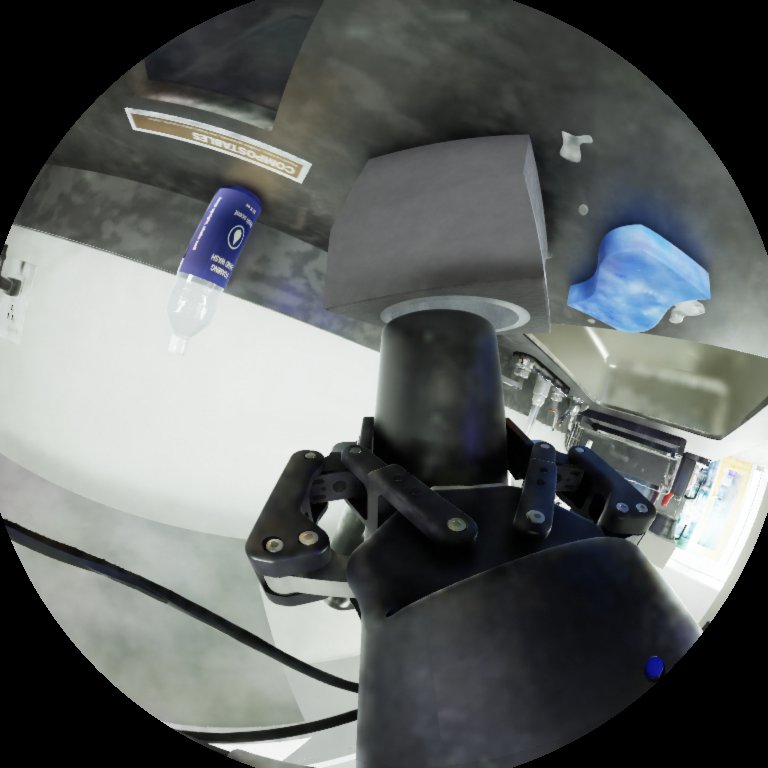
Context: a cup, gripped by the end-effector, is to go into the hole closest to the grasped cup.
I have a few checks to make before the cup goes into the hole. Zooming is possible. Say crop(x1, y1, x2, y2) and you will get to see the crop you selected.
crop(290, 190, 620, 520)
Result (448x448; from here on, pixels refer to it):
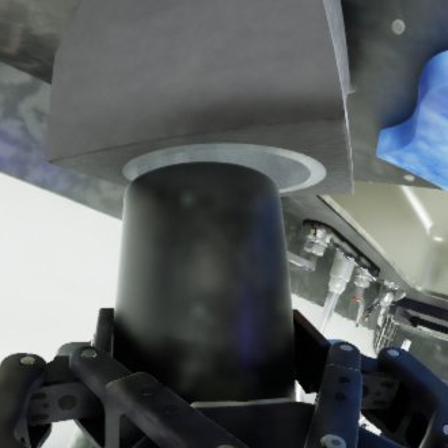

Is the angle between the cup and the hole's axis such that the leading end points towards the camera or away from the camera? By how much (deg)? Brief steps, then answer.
If it were straight, the cup would be seen about 78° from end-on
It's seen about 69° from end-on
Its rear end leans 78 - 69 = 9° towards the camera, so its leading end points away from the camera
So: away, 9°

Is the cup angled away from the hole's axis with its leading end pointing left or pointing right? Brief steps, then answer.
Leading end at [201, 191]
50 mm back along its center line: [203, 303]
If it were straight, that would be at [199, 303]
The difference has a component of 4.6 px right
At about 2.3 px/mm, that's 4.6 / 2.3 = 2.0 mm
Its rear end leans asin(2.0 / 50) = 2° that way, so its leading end points left
So: left

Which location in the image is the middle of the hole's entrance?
[224, 176]

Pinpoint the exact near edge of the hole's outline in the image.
[227, 149]

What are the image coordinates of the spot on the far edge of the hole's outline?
[222, 193]

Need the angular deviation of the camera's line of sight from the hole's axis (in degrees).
76°

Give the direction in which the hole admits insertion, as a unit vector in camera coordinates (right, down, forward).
[0.03, -1.00, 0.01]

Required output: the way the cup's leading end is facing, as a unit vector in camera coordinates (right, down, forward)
[0.03, -0.99, 0.17]

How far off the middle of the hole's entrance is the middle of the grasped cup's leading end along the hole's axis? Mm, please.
5.2 mm

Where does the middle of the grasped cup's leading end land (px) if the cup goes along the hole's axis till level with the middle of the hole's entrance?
[201, 180]

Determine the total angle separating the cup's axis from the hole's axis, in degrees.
9°
